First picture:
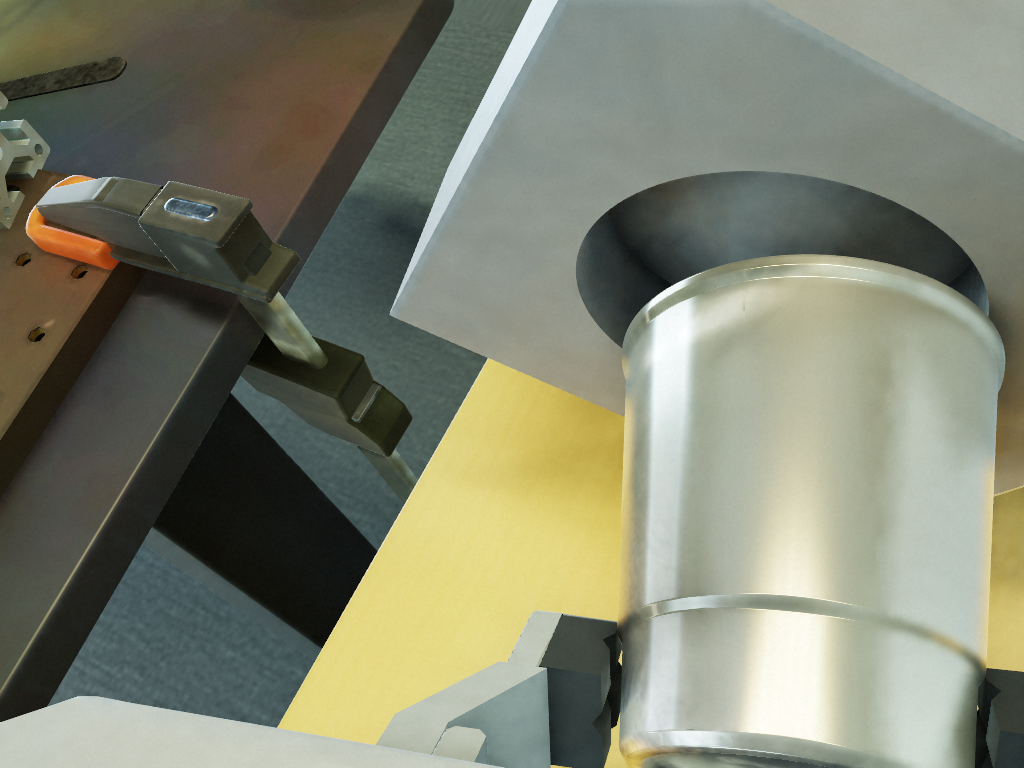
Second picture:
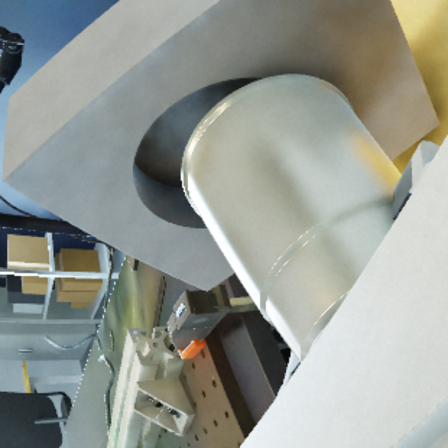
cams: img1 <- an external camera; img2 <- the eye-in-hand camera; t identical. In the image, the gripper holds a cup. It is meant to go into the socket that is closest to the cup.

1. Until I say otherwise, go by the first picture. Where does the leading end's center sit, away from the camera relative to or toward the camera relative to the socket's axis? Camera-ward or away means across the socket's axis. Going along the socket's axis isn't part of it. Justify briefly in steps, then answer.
The first picture: leading end at (802, 367), socket at (768, 308)
The second picture: leading end at (273, 158), socket at (232, 162)
Let g be the gap along the axis, d the offset away from the first picture's camera, and s the offset to the right in the first picture
s ≈ 7.5 mm
In the first picture it looks 9.4 mm out along the axis: 0.83 g + 0.56 d - 0.01 s = 9.4
In the second picture it looks 13.2 mm across the axis (right is positive): 0.72 d + 0.69 s = 13.2
Solving: g = 3.9 mm, d = 11.1 mm
Final answer: away

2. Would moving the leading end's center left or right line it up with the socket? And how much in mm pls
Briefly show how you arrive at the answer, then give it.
Leading end at (802, 367), socket at (768, 308)
Gap along the axis ≈ 3.9 mm
Pushed straight in, it lands at (805, 348)
Its miss has a component of 44.0 px right
Scale that way ≈ 5.89 px/mm
Offset = 44.0 / 5.89 = 7.5 mm
Final answer: left, 7.5 mm

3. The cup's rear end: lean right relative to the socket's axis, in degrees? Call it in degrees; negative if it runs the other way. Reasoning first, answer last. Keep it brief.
Leading end at (802, 367)
50 mm back along its center line: (792, 642)
If it were straight, that would be at (758, 640)
The difference has a component of 33.2 px right
At about 6.84 px/mm, that's 33.2 / 6.84 = 4.9 mm
Its rear end leans asin(4.9 / 50) = 6° that way, so its leading end points left
Final answer: +6

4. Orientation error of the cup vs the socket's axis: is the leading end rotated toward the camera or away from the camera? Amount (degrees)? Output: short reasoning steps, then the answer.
Leading end at (802, 367)
50 mm back along its center line: (792, 642)
If it were straight, that would be at (758, 640)
The difference has a component of 3.4 px toward the camera
At about 1.81 px/mm, that's 3.4 / 1.81 = 1.9 mm
Its rear end leans asin(1.9 / 50) = 2° that way, so its leading end points away from the camera
Final answer: away, 2°

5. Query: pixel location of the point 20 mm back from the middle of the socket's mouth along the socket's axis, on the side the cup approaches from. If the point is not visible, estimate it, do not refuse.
(749, 408)

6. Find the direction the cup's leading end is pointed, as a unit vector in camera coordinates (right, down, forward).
[0.18, -0.85, 0.50]

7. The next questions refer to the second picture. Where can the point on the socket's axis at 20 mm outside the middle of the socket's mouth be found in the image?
(252, 205)

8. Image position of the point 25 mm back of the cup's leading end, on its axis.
(305, 206)

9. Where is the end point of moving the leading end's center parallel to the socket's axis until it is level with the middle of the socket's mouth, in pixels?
(268, 150)

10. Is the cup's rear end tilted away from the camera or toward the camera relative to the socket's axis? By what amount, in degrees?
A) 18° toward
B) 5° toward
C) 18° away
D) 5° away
B

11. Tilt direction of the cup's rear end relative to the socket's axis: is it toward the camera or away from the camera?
toward

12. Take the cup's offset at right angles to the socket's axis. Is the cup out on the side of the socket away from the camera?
Yes

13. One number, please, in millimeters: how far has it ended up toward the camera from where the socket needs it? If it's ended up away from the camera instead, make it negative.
-3.0 mm
